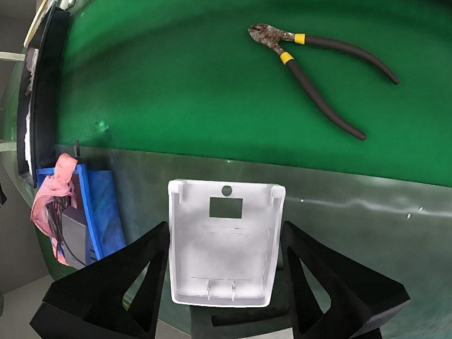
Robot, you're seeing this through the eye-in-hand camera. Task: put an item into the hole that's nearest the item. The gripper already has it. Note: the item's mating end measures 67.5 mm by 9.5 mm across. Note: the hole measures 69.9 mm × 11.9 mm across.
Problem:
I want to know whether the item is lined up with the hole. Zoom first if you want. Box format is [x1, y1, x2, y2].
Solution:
[110, 99, 350, 339]
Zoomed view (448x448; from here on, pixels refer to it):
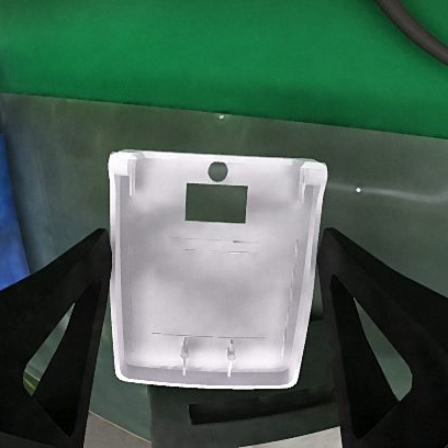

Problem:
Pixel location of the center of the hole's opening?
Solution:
(269, 405)

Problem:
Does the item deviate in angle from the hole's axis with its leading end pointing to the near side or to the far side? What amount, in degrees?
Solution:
near side, 6°

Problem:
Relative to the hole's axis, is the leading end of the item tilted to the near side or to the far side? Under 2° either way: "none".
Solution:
near side

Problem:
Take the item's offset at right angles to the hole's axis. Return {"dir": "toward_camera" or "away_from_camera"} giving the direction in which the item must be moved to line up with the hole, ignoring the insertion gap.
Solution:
{"dir": "away_from_camera"}

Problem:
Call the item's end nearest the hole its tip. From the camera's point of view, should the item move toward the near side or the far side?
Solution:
Toward the far side.

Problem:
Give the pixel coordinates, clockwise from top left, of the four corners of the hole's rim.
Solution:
(187, 404), (335, 382), (346, 398), (191, 425)

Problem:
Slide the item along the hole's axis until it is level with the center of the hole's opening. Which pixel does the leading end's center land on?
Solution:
(203, 417)

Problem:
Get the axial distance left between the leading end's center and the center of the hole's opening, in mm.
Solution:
24.3 mm

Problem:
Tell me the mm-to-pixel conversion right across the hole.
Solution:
2.3

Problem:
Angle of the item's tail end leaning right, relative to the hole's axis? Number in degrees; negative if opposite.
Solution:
-1

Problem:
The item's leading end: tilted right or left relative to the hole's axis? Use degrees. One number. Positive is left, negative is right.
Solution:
-1

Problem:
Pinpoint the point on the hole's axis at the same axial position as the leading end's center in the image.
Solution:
(277, 368)

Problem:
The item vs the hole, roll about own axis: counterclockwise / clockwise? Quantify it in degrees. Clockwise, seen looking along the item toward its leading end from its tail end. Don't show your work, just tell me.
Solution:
clockwise, 10°

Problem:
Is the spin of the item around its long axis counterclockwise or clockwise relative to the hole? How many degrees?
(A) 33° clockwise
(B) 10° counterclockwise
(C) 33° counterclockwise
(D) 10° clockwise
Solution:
D

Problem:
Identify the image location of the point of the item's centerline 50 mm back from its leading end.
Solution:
(212, 267)

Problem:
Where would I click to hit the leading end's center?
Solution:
(206, 380)
